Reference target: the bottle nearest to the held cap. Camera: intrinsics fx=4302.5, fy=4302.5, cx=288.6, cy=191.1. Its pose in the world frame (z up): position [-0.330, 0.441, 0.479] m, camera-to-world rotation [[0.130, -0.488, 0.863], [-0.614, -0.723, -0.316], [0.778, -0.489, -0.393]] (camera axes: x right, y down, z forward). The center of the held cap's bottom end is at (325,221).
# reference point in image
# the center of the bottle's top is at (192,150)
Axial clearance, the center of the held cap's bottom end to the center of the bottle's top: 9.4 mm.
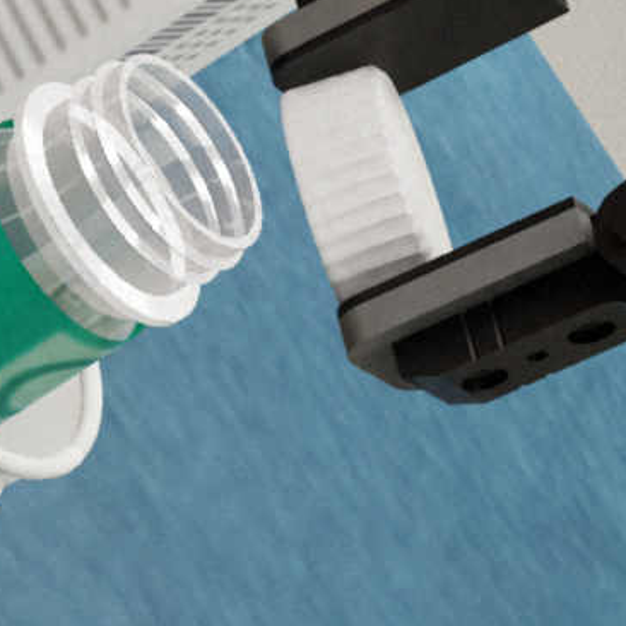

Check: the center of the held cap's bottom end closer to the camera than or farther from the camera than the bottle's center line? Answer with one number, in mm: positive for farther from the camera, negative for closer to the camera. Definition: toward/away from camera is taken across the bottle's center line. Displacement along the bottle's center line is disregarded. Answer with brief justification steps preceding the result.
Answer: Leading end at (325,221), bottle at (192,150)
Gap along the axis ≈ 9.4 mm
Pushed straight on, it lands at (271,255)
Its miss has a component of 10.7 px farther from the camera
Scale that way ≈ 2.98 px/mm
Offset = 10.7 / 2.98 = 3.6 mm
=> +3.6
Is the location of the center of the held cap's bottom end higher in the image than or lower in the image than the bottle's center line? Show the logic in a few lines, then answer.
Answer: Leading end at (325,221), bottle at (192,150)
Gap along the axis ≈ 9.4 mm
Pushed straight on, it lands at (271,255)
Its miss has a component of 131.0 px down in the image
Scale that way ≈ 7.36 px/mm
Offset = 131.0 / 7.36 = 17.8 mm
=> lower
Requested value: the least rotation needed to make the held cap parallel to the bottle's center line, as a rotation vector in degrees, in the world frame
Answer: [-18, -10, 0]
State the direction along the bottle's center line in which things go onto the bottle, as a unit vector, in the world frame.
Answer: [0.00, 0.00, -1.00]
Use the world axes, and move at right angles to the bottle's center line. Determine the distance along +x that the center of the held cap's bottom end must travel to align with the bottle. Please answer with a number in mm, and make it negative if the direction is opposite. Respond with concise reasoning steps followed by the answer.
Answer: Move down in the image ≈ -17.8 mm, along [-0.34, -0.94, 0.00]
Move farther from the camera ≈ -3.6 mm, along [0.94, -0.34, 0.00]
x: -17.8 × -0.34 + -3.6 × 0.94 = 2.7 mm
=> +2.7
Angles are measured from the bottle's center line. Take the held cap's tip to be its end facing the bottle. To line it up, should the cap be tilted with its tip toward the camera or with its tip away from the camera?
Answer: Tilt it 16° with its tip away from the camera.
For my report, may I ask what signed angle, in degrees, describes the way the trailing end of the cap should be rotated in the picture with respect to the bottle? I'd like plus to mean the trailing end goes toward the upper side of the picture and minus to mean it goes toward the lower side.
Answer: +14°
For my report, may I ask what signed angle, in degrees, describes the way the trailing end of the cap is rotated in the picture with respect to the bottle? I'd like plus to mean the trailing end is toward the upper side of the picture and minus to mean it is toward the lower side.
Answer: -14°
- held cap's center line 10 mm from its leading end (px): (394,198)
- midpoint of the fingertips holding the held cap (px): (370,196)
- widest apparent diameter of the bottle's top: 224 px
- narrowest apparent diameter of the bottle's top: 90 px
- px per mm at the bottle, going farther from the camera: 3.0
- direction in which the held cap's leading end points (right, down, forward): [-0.94, 0.31, 0.12]
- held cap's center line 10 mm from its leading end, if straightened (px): (383,185)
